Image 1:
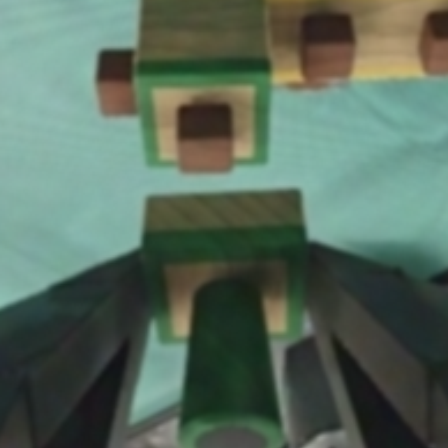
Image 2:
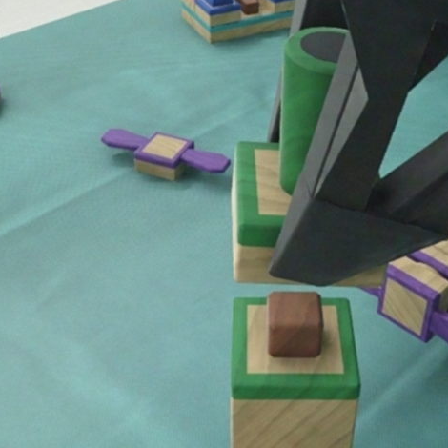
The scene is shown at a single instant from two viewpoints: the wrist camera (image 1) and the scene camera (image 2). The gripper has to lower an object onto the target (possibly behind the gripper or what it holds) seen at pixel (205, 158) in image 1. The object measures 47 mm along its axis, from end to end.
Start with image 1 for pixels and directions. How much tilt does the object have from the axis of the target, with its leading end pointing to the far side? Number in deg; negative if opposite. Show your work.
If it were straight, the object would be seen about 52° from end-on
It's seen about 48° from end-on
Its rear end leans 52 - 48 = 4° to the near side, so its leading end points to the far side
Answer: 4

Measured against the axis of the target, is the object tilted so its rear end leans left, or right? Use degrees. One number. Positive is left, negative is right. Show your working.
Leading end at (226, 241)
30 mm back along its center line: (229, 360)
If it were straight, that would be at (229, 366)
The difference has a component of 0.6 px left
At about 5.3 px/mm, that's 0.6 / 5.3 = 0.1 mm
Its rear end leans asin(0.1 / 30) = 0° that way
Answer: 0

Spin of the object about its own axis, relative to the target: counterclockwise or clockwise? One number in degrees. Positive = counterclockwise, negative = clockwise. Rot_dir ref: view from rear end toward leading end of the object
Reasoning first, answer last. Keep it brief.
Across its leading end, its midline runs from (152, 244) to (300, 237)
Matched to the target, that would run from (152, 242) to (300, 239)
So it's rolled about 2° counterclockwise
Answer: 2

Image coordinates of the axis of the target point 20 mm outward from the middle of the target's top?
(205, 226)

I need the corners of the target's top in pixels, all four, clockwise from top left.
(176, 140), (232, 138), (232, 176), (179, 178)

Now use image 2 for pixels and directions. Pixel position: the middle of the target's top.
(295, 305)

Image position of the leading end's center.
(302, 240)

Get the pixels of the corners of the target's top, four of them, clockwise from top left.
(269, 288), (319, 288), (323, 324), (270, 324)

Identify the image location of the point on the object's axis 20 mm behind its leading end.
(314, 166)

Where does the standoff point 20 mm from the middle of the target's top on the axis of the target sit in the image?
(299, 243)

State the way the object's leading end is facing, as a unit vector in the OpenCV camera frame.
[-0.10, 0.79, 0.61]

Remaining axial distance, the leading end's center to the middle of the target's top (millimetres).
24.3 mm

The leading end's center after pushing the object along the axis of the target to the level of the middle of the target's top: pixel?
(297, 318)

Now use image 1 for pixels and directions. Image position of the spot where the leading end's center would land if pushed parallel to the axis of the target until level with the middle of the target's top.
(223, 157)

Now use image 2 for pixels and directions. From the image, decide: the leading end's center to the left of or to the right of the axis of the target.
Right

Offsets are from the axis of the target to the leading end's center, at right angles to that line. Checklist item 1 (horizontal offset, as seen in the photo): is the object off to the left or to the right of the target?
Right

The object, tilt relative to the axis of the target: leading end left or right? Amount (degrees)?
Left, 4°

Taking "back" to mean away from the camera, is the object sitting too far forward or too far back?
too far forward
